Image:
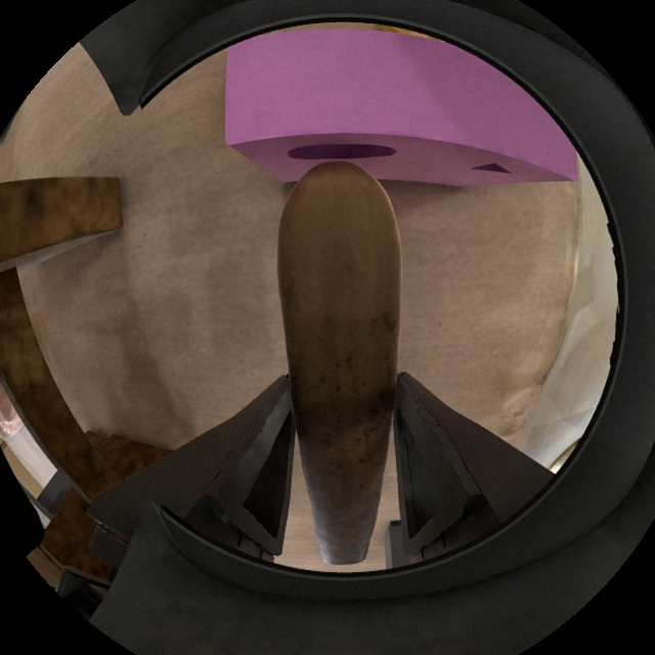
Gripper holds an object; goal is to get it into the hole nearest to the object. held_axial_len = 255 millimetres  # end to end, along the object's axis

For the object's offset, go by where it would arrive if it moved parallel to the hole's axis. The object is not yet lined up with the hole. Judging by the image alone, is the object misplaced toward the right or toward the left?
Toward the left
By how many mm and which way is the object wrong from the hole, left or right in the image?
2.0 mm left
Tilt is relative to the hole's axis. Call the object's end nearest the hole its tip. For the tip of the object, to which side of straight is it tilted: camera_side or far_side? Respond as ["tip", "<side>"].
["tip", "far_side"]
